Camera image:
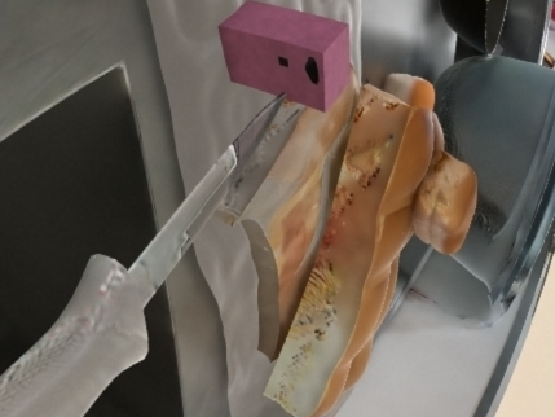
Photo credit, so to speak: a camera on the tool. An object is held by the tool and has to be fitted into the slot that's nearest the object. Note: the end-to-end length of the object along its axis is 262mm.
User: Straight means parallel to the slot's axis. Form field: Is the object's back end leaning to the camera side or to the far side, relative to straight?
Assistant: The back end leans 15.0° to the camera side.
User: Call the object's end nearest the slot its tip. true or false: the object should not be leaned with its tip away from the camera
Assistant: true
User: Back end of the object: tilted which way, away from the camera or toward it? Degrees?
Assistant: Toward the camera, 15.0°
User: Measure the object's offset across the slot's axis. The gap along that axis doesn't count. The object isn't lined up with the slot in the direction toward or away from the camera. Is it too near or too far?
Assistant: Too near
